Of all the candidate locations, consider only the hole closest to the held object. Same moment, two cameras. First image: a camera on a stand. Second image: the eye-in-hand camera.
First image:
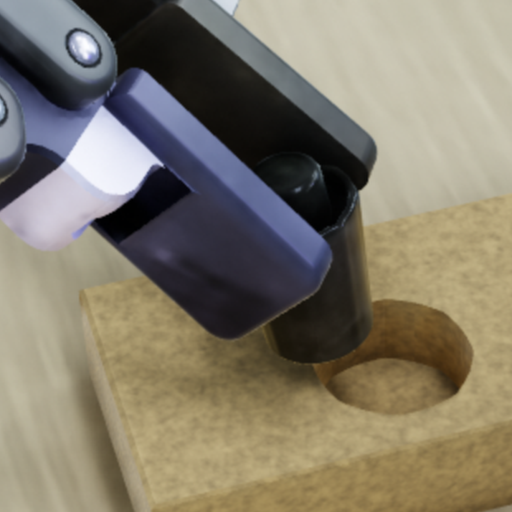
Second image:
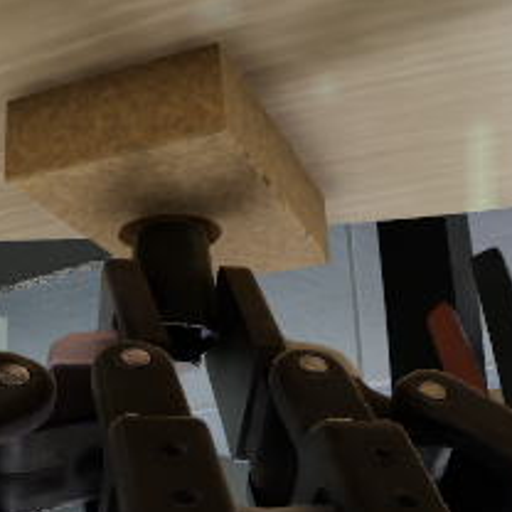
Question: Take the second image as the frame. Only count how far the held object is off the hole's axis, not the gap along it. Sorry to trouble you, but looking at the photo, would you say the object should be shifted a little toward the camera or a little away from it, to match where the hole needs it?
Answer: away
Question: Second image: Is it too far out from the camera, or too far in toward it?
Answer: Too far in toward the camera, 10.3 mm.
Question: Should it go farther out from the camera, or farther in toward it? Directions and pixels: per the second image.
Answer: Farther out from the camera, 10.3 mm.
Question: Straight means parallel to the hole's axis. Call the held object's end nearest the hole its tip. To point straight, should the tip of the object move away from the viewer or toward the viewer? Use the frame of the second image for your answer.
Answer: toward
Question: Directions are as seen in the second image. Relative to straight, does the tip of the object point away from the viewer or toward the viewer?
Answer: away
